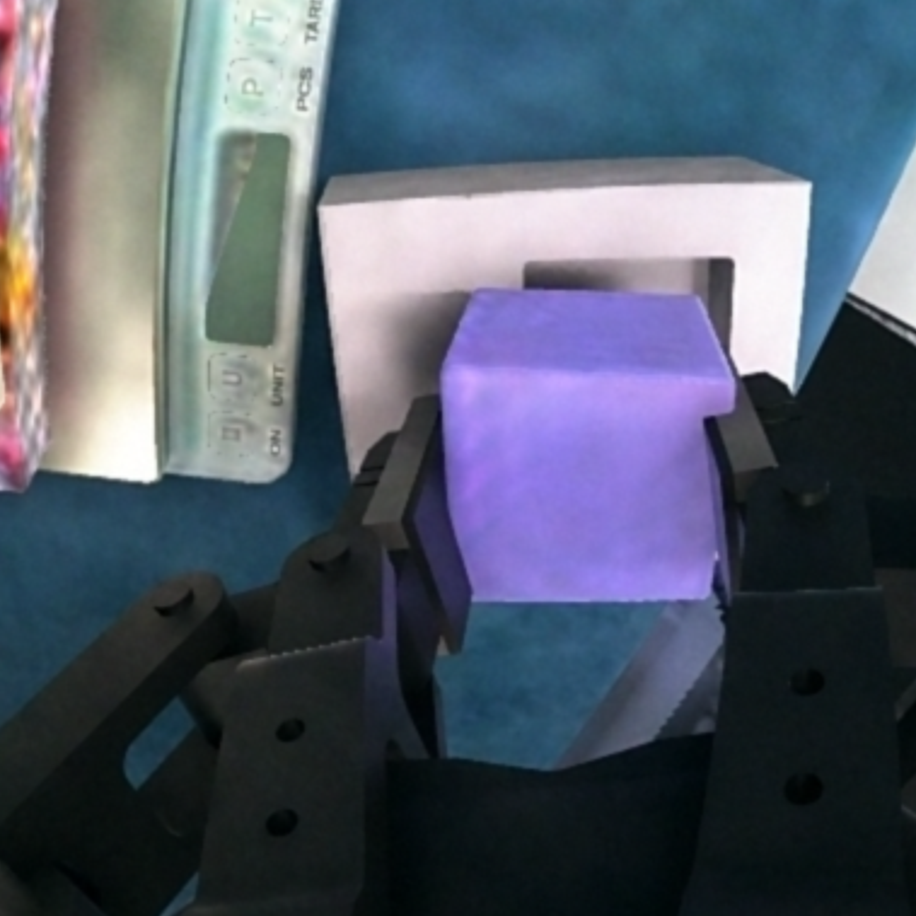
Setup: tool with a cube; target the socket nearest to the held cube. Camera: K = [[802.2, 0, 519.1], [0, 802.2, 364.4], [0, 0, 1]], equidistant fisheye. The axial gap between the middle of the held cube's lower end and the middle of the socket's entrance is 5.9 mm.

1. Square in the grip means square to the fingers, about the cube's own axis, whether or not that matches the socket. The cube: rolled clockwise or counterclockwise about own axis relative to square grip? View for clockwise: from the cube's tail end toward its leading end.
Clockwise
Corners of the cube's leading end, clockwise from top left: (469,287), (702,286), (690,477), (480,477)
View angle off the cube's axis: 25.0 deg

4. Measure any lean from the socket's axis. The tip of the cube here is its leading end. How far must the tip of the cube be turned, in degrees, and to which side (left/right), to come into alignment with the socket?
13.2 degrees, left

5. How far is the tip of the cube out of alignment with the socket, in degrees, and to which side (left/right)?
13.2 degrees, right

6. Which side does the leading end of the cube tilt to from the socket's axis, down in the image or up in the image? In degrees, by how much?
0.8 deg up
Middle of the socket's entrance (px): (630,356)

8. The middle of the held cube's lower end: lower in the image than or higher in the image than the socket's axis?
Lower

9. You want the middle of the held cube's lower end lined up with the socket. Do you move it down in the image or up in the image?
Up
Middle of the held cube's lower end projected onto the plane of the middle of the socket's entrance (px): (578,373)

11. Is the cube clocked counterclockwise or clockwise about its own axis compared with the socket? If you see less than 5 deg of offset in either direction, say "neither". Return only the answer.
neither
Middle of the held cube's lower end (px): (586,387)
